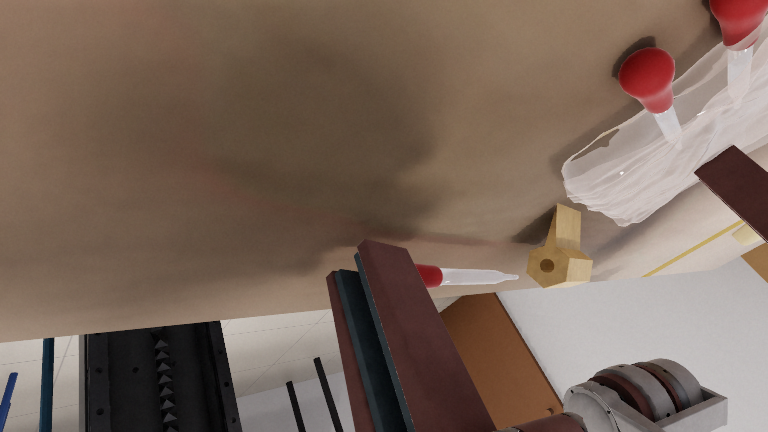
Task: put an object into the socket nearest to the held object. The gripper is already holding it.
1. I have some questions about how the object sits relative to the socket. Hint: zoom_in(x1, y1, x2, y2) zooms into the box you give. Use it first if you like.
zoom_in(450, 200, 570, 320)
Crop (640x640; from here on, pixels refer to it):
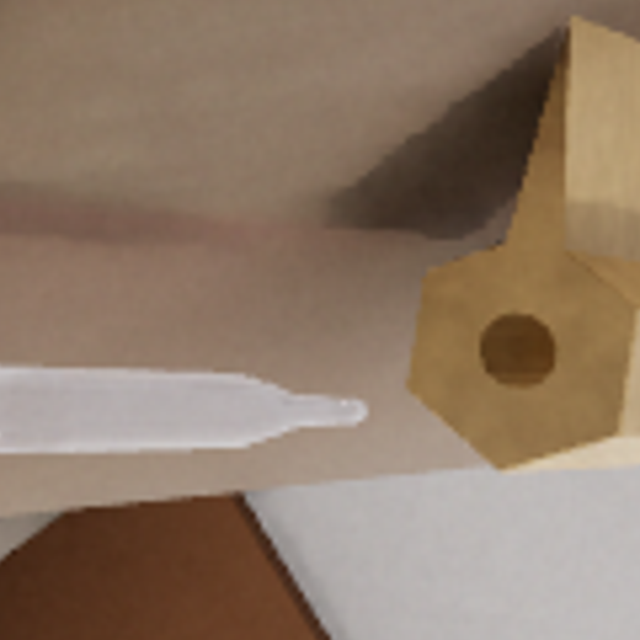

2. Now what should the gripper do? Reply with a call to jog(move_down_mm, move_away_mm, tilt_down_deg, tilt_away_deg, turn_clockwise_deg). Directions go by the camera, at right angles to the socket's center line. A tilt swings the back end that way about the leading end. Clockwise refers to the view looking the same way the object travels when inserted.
jog(-6.6, -16.5, 0, 0, 0)
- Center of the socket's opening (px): (517, 350)
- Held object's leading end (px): (354, 410)
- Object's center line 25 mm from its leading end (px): (242, 410)
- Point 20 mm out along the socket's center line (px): (437, 346)
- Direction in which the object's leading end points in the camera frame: [0.68, 0.12, 0.72]
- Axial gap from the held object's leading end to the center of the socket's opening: 1.4 mm
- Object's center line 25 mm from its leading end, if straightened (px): (242, 410)
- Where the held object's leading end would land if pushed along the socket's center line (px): (360, 411)
